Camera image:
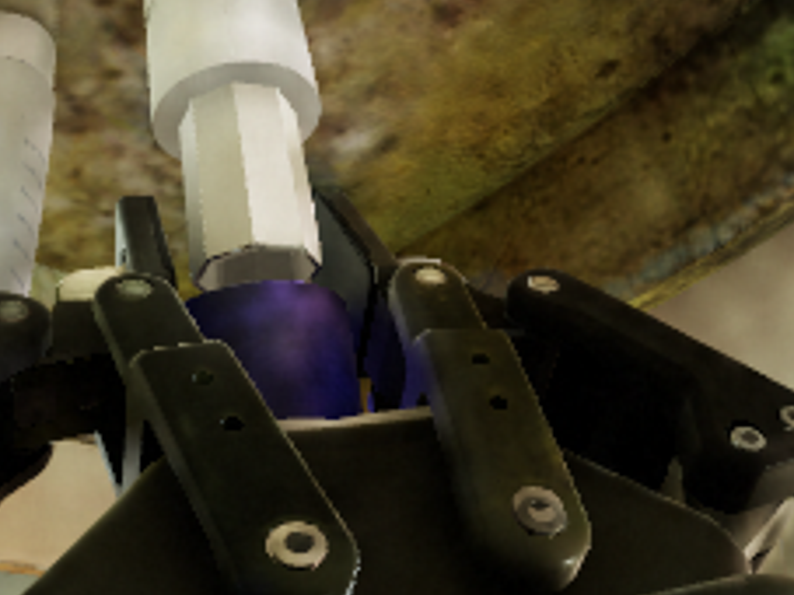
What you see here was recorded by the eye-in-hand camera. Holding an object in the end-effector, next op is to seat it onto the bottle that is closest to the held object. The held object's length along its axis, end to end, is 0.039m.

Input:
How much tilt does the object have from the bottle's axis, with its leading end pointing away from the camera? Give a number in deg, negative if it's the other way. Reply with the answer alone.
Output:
0
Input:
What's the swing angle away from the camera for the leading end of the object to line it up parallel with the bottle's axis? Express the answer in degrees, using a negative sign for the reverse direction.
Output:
0
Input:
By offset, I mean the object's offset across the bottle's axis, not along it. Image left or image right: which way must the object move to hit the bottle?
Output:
Image right
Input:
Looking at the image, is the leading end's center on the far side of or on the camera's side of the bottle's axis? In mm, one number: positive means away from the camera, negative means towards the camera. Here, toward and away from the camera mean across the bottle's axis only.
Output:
+6.5
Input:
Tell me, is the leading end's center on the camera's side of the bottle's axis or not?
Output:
No
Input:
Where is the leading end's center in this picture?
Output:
[251, 325]
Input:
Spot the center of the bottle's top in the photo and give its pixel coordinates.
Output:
[257, 276]
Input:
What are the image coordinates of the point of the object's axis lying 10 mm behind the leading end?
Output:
[257, 376]
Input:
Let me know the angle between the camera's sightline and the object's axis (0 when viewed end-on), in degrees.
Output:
65°
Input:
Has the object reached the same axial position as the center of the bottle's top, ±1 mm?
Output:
No
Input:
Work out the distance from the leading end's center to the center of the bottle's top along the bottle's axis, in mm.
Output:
6.6 mm
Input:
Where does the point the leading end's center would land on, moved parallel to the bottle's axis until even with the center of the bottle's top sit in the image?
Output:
[248, 293]
